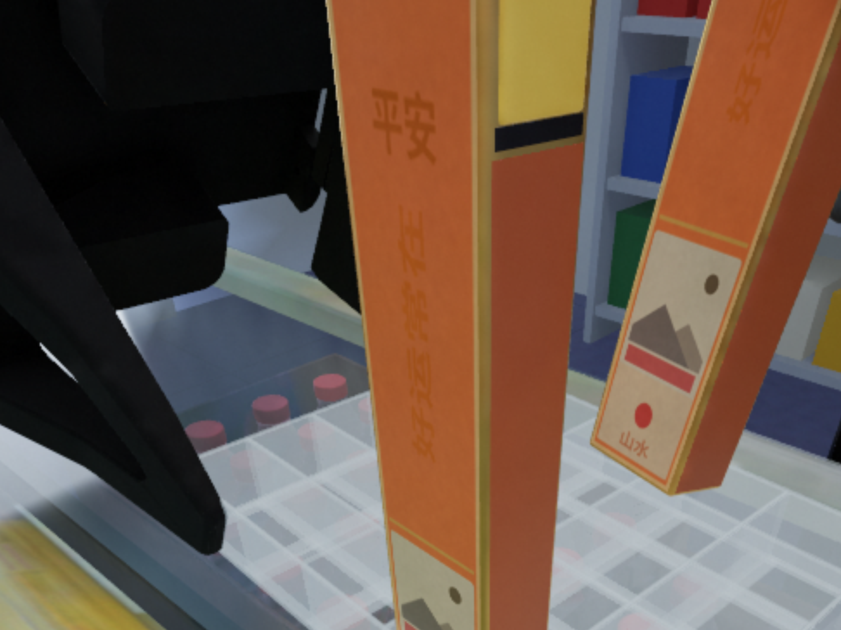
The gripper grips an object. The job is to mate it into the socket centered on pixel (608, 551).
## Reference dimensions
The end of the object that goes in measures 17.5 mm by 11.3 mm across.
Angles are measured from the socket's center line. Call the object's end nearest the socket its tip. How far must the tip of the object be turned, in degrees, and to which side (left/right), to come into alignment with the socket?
9 degrees, right
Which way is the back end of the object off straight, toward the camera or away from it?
Away from the camera, by 9°.
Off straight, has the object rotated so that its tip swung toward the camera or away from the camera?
Toward the camera
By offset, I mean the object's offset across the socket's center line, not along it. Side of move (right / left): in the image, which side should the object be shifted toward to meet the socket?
Left
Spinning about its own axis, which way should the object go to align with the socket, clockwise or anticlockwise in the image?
It should go anticlockwise.
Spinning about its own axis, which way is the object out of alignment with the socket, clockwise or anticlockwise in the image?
It's out clockwise.
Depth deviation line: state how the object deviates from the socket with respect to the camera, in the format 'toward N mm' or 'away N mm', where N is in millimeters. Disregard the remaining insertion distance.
away 7.9 mm
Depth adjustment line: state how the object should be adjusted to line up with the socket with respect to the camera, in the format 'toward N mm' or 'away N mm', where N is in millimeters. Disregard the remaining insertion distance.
toward 7.9 mm
